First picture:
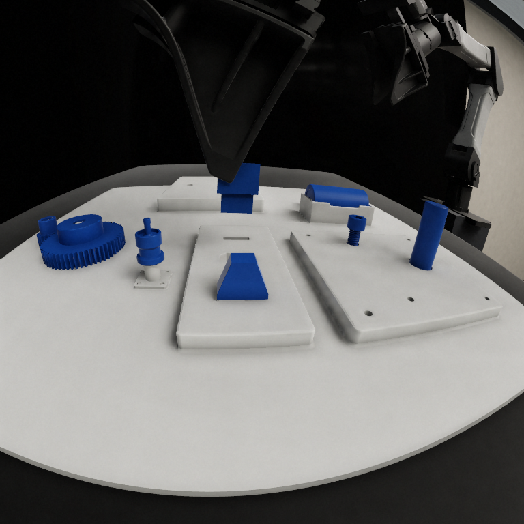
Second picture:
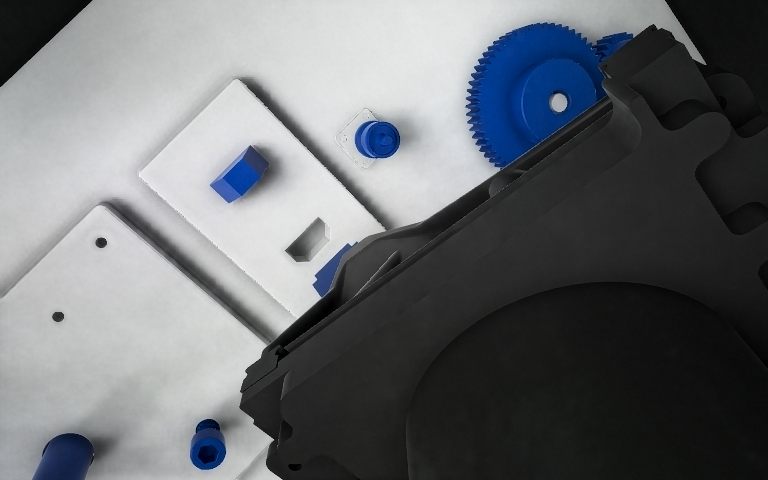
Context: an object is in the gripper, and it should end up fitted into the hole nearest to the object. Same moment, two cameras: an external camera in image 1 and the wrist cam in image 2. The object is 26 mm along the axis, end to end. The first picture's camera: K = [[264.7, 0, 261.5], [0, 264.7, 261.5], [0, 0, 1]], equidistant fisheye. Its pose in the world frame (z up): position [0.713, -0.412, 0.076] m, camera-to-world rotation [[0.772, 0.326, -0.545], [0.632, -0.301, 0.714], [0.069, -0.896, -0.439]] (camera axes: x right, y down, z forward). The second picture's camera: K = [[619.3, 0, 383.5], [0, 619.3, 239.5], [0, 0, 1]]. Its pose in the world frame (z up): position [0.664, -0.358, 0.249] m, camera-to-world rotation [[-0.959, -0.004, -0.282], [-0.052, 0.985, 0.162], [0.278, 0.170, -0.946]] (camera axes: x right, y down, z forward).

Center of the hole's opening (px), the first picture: [236, 256]
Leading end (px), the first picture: [236, 211]
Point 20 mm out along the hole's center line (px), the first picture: [238, 221]
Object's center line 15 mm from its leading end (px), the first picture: [237, 183]
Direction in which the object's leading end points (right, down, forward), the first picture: [-0.07, 0.93, 0.37]
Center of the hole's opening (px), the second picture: [311, 242]
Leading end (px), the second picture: [338, 266]
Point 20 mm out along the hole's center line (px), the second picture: [320, 251]
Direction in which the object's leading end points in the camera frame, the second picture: [-0.32, -0.23, 0.92]
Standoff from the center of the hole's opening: 23.1 mm
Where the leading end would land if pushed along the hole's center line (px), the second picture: [326, 254]
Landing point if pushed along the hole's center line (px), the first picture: [235, 250]
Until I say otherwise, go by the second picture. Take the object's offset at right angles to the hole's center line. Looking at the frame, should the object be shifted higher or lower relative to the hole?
Higher
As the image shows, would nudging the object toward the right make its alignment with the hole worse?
Yes
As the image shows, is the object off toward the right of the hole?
Yes
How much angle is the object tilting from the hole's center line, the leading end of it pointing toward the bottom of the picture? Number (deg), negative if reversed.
-4
